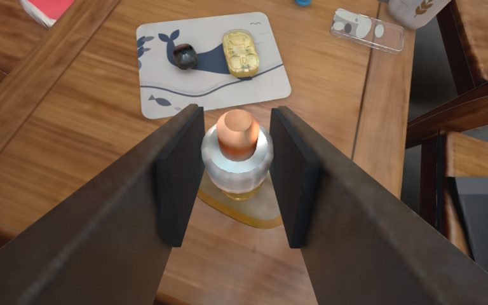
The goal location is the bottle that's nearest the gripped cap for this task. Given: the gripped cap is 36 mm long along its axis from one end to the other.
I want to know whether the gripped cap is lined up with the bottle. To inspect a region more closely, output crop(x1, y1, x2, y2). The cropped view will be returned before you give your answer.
crop(180, 120, 300, 240)
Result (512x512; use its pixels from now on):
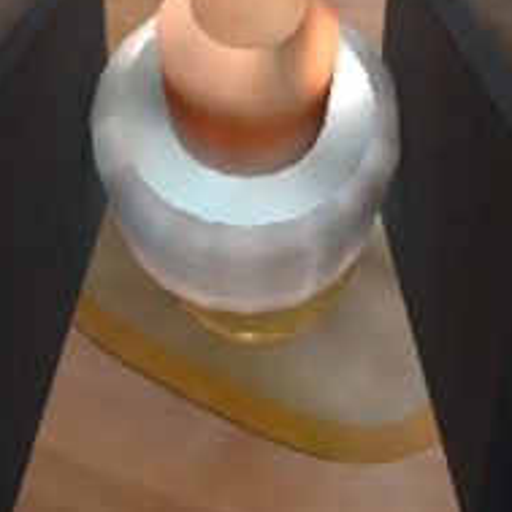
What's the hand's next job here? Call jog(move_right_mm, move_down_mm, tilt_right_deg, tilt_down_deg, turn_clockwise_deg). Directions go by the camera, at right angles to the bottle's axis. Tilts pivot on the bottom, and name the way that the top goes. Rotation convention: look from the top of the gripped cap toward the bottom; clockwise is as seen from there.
jog(1.9, 4.4, 1, 9, 0)
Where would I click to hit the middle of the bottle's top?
[261, 232]
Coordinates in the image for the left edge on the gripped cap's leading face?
[114, 183]
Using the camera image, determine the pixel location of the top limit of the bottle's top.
[261, 135]
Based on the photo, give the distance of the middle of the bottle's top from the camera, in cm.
10.4 cm
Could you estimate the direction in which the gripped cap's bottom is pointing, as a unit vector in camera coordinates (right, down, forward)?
[-0.03, 0.45, 0.89]
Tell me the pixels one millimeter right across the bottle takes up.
8.0
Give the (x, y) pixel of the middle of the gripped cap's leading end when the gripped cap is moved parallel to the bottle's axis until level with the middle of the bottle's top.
[245, 197]
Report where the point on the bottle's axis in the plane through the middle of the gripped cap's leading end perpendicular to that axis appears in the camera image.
[263, 220]
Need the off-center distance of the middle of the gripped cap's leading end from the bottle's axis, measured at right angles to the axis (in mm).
4.8
